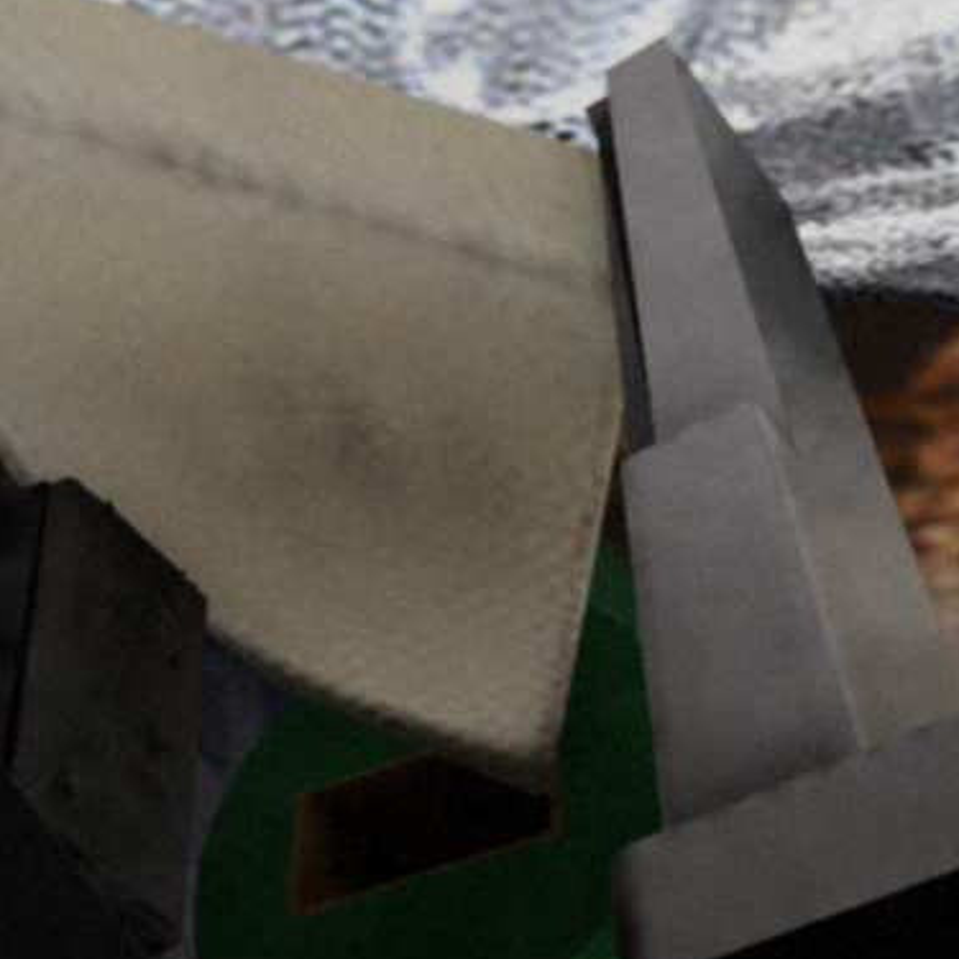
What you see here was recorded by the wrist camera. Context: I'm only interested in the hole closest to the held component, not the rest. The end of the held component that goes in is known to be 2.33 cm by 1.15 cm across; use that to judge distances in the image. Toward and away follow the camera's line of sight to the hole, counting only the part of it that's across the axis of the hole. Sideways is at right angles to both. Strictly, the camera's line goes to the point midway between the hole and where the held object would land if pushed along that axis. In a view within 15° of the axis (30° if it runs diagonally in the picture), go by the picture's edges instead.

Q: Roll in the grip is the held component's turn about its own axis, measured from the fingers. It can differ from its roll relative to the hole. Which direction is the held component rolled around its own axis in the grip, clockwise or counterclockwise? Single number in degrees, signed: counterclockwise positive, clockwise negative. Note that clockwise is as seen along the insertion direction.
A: -11
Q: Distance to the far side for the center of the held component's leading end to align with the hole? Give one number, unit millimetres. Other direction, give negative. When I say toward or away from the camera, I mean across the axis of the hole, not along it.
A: 7.8
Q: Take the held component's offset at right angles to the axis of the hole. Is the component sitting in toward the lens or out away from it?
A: in
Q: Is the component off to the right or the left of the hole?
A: It's off to the right.
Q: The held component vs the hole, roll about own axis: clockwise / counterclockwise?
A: clockwise
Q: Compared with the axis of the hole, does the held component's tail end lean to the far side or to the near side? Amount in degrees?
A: 0 deg
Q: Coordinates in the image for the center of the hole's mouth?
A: (421,812)
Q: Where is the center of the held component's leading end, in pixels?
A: (551,735)
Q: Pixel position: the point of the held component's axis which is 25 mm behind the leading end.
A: (393,547)
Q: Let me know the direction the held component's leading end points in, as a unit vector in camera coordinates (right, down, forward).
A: [0.52, 0.61, 0.60]
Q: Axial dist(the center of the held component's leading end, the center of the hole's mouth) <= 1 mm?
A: no
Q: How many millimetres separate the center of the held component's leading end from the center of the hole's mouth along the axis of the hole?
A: 4.0 mm
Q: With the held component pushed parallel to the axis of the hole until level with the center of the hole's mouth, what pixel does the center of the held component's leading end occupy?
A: (574,763)
